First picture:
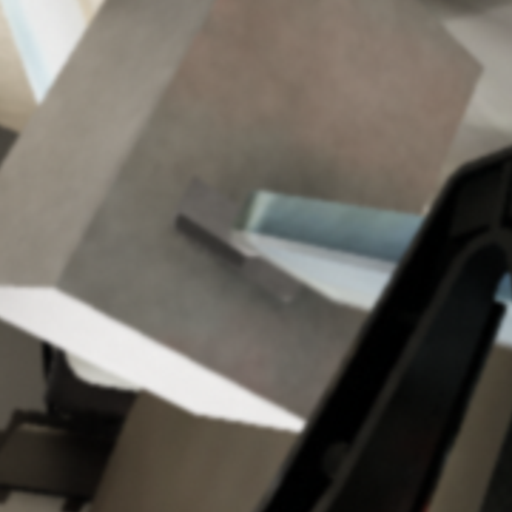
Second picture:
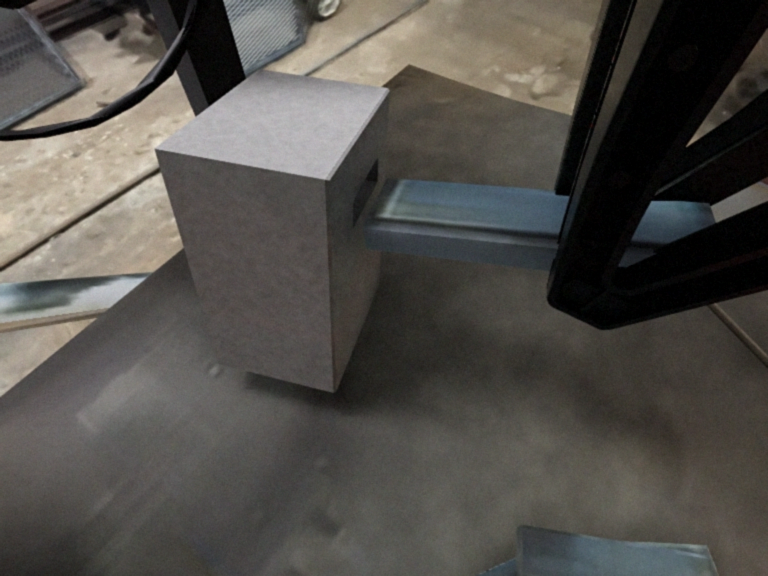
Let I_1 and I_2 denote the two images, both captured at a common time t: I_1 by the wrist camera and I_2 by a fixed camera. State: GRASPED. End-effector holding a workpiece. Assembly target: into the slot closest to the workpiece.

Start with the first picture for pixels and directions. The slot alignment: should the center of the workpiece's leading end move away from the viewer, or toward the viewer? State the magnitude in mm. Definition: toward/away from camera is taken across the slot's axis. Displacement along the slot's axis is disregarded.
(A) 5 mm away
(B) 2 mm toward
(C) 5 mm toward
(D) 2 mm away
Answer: C
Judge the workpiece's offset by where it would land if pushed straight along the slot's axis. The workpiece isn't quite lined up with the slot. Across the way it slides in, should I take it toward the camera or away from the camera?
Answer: toward
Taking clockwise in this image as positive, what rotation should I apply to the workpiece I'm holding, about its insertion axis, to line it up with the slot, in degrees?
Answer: +2°
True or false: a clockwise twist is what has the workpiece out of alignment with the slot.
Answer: False
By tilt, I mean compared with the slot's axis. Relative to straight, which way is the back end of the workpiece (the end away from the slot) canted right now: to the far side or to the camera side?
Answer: Camera side
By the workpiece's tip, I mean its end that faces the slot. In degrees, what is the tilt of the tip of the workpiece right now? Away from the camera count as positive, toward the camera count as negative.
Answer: +2°
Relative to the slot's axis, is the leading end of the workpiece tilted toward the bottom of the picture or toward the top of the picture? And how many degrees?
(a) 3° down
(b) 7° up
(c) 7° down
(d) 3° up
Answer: b
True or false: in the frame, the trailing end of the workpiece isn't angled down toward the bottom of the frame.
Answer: False
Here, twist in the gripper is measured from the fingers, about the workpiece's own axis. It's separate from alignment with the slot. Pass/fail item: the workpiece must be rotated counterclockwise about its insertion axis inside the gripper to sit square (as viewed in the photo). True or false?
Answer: True
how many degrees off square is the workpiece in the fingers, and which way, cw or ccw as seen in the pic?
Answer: 2° cw
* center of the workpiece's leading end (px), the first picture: (297, 249)
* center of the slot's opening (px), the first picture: (244, 242)
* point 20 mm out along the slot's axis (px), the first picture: (351, 242)
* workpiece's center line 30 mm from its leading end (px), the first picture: (463, 286)
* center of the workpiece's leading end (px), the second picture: (377, 210)
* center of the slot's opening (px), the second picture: (366, 190)
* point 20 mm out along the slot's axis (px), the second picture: (457, 206)
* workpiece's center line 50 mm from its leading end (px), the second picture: (634, 234)
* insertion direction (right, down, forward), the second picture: [-0.97, -0.21, 0.15]
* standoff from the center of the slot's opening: 4 mm
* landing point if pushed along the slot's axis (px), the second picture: (360, 207)
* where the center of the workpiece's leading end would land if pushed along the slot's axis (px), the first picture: (278, 249)
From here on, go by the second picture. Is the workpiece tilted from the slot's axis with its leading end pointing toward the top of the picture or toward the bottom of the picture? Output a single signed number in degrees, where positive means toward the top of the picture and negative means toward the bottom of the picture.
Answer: -5
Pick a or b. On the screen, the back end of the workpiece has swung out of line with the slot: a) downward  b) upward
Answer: b
